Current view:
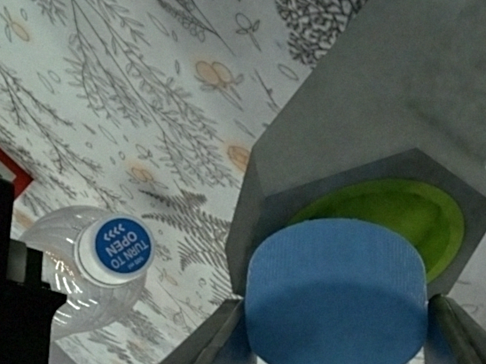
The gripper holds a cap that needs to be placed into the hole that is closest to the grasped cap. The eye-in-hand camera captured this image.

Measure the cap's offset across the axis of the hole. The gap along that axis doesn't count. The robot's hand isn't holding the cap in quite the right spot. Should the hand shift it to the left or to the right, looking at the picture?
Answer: It should shift it to the right.
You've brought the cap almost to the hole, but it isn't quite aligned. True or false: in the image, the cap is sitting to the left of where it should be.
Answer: True
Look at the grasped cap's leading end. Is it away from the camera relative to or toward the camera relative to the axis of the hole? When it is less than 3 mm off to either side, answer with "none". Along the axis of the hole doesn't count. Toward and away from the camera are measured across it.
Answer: Toward
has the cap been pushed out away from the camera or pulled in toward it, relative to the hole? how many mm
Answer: pulled in toward the camera, 10.5 mm
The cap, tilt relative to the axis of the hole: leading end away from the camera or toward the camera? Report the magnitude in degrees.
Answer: Away, 3.4°
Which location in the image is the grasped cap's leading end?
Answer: (337, 276)
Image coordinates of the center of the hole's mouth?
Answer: (367, 251)
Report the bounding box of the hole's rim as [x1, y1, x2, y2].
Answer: [282, 190, 450, 304]
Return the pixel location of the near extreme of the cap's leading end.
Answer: (318, 217)
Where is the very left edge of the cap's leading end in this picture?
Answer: (252, 286)
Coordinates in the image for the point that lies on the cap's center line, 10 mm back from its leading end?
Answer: (336, 320)
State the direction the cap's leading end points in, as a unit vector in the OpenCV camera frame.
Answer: [0.00, -0.79, 0.62]
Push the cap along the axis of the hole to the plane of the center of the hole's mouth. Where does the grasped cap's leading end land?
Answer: (323, 230)
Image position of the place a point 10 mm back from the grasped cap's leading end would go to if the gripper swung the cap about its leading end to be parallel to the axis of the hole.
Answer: (349, 319)
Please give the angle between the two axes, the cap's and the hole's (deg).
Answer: 13.3°
